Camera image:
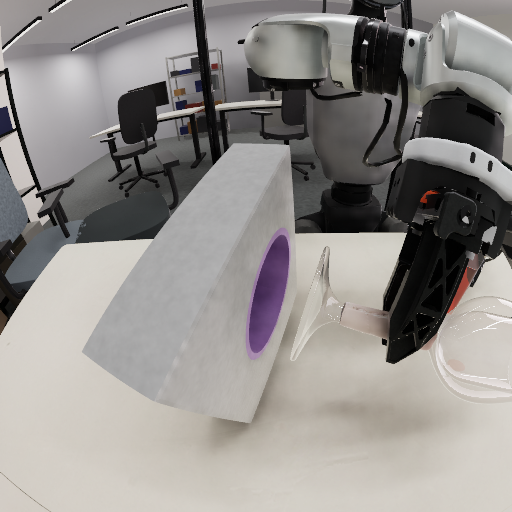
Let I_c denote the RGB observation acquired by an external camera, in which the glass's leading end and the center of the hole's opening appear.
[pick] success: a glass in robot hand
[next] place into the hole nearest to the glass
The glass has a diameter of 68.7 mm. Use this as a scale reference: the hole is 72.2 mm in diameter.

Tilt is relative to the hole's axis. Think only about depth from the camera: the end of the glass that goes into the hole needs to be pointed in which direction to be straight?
Away from the camera

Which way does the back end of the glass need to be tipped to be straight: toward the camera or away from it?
The back end needs to be tipped toward the camera.

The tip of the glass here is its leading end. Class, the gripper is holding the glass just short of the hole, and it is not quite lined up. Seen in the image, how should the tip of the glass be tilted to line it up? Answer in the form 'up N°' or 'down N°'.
down 4°

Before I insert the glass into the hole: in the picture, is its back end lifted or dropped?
Dropped

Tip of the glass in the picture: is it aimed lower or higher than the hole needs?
higher
